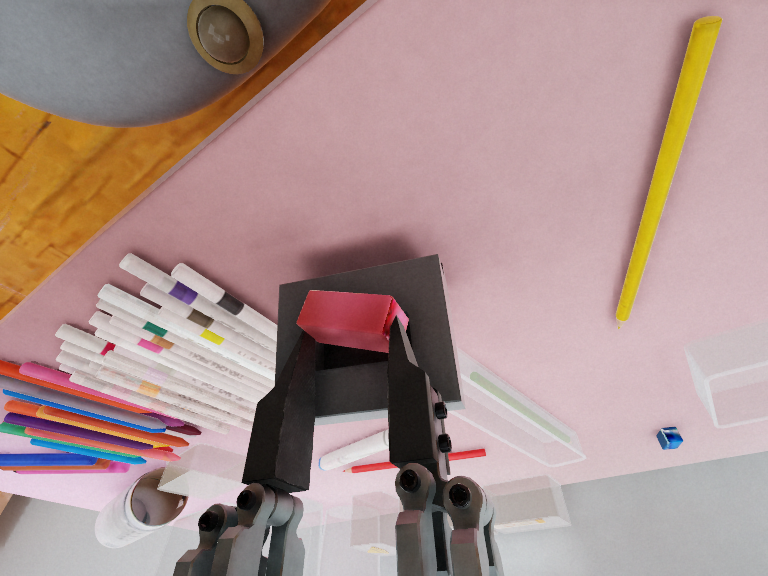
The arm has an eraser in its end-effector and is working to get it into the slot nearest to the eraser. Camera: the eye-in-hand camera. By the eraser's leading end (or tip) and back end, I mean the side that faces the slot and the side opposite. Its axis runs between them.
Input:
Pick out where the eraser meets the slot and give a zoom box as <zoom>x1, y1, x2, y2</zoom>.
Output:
<zoom>290, 190, 510, 410</zoom>
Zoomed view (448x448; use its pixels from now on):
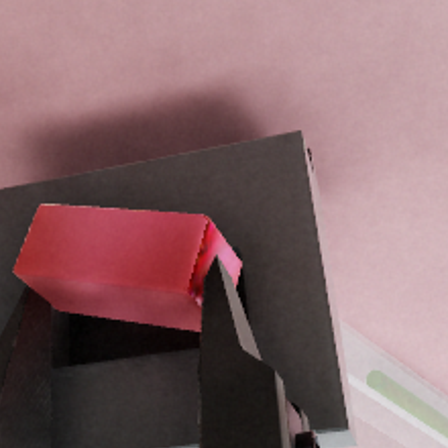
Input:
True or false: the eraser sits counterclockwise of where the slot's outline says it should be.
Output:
False.
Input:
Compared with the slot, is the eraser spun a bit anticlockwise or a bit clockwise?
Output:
clockwise
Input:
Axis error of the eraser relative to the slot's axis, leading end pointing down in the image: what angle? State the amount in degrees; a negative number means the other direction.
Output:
8
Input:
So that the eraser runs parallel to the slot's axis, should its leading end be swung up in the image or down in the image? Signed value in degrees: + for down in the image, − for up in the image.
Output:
-8
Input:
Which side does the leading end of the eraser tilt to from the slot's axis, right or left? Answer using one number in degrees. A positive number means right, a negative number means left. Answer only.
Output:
7
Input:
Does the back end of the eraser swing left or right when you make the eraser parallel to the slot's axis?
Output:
right
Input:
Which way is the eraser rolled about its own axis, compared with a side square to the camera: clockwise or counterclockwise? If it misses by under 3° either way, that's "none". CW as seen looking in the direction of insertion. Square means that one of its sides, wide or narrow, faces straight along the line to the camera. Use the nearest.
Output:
counterclockwise
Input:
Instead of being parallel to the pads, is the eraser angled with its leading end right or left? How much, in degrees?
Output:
0°
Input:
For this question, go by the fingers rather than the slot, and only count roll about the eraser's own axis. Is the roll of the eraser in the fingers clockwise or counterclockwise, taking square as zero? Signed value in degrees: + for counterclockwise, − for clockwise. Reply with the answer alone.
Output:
-20
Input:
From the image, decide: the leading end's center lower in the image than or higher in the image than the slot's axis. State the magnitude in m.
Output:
0.0020 m higher
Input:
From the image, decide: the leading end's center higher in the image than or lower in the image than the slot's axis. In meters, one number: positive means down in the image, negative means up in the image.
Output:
-0.0020
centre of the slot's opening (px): (143, 307)
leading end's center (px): (147, 288)
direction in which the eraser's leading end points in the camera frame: [0.37, 0.50, 0.78]
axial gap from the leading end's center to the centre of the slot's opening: 0.0067 m
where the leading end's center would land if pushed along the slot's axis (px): (157, 297)
